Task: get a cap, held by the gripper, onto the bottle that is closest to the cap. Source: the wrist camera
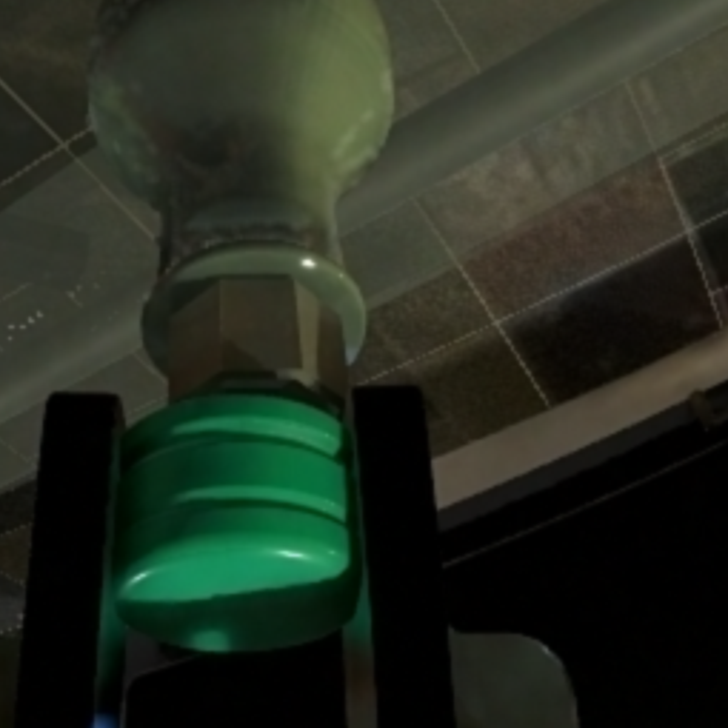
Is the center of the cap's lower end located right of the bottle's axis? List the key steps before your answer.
Leading end at [236, 463], bottle at [258, 430]
Gap along the axis ≈ 4.1 mm
Pushed straight on, it lands at [235, 432]
Its miss has a component of 23.3 px left
Scale that way ≈ 9.35 px/mm
Offset = 23.3 / 9.35 = 2.5 mm
So: No
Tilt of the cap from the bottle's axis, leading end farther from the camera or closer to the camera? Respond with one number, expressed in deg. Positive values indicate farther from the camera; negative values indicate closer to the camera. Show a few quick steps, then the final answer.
If it were straight, the cap would be seen about 54° from end-on
It's seen about 58° from end-on
Its back end leans 58 - 54 = 4° farther from the camera, so its leading end points closer to the camera
So: -4
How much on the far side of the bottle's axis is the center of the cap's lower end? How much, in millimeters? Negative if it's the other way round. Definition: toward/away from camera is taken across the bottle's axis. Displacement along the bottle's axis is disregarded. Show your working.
Leading end at [236, 463], bottle at [258, 430]
Gap along the axis ≈ 4.1 mm
Pushed straight on, it lands at [235, 432]
Its miss has a component of 1.5 px farther from the camera
Scale that way ≈ 5.77 px/mm
Offset = 1.5 / 5.77 = 0.3 mm
So: 0.3
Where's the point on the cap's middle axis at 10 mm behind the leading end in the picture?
[237, 548]
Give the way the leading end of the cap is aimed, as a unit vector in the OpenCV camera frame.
[0.01, -0.75, 0.66]
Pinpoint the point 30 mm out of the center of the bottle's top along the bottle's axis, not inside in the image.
[269, 690]
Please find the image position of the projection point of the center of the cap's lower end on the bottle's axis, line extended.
[260, 460]
